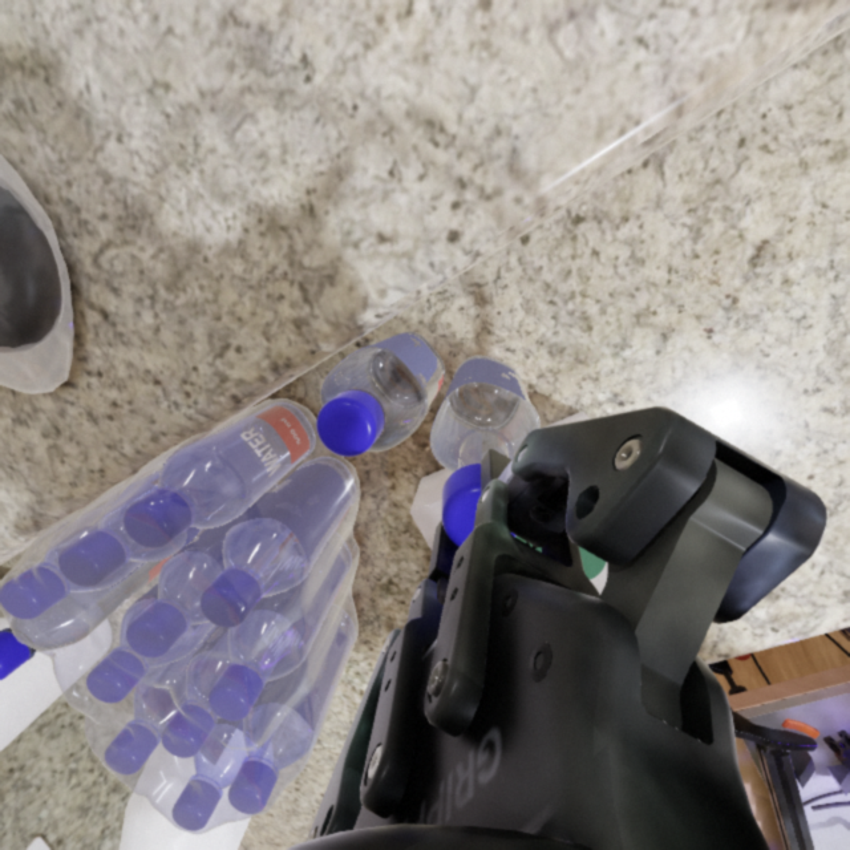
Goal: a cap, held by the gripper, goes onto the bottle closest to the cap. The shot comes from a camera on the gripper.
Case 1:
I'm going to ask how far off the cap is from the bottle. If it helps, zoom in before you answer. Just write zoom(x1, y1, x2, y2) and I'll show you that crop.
zoom(390, 410, 530, 550)
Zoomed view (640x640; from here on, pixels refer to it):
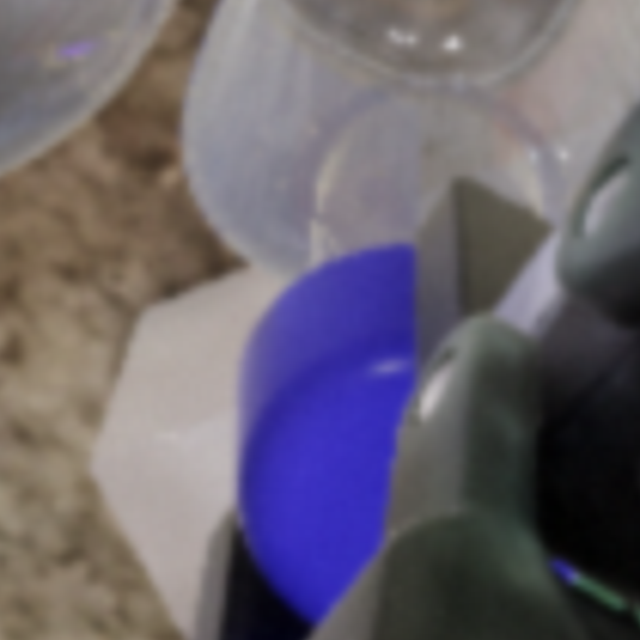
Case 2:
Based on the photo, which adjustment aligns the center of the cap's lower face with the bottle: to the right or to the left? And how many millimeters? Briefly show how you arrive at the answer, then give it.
Leading end at (404, 394), bottle at (427, 256)
Gap along the axis ≈ 31.0 mm
Pushed straight on, it lands at (409, 258)
Its miss has a component of 18.0 px to the left
Scale that way ≈ 9.37 px/mm
Offset = 18.0 / 9.37 = 1.9 mm
Final answer: 1.9 mm right
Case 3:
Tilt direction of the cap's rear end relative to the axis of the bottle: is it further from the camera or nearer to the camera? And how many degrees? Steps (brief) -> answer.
Leading end at (404, 394)
10 mm back along its center line: (413, 454)
If it were straight, that would be at (402, 449)
The difference has a component of 4.3 px further from the camera
At about 10.25 px/mm, that's 4.3 / 10.25 = 0.4 mm
Its rear end leans asin(0.4 / 10) = 2° that way, so its leading end points nearer to the camera
Final answer: 2° further
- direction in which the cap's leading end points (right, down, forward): [0.05, -0.34, 0.94]
